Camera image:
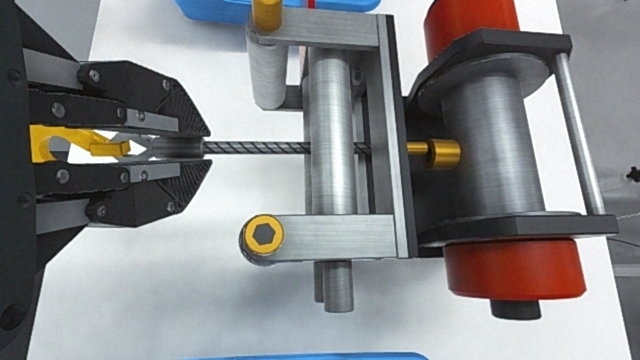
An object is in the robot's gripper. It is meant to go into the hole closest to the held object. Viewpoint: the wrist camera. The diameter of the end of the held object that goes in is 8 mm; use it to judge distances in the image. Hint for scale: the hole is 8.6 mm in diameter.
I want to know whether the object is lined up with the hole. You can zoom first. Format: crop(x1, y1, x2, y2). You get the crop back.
crop(390, 90, 490, 190)
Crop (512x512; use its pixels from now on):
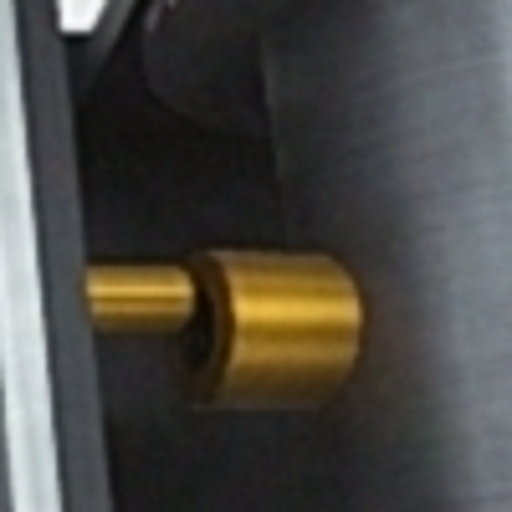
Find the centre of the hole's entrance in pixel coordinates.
[197, 329]
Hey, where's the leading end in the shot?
[181, 298]
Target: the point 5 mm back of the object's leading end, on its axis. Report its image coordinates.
[145, 298]
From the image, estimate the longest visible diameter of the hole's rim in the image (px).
73 px
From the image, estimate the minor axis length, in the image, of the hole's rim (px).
33 px
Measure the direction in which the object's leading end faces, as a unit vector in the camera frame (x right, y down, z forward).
[0.99, -0.01, 0.15]
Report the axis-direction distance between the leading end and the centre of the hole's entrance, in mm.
2.3 mm
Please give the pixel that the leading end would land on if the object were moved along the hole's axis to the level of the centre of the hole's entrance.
[198, 299]
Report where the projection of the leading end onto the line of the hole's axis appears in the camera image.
[180, 329]
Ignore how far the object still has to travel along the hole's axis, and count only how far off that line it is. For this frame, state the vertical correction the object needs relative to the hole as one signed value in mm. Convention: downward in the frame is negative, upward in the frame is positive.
-3.9 mm
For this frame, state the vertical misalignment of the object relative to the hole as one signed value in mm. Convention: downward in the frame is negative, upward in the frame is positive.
+3.9 mm
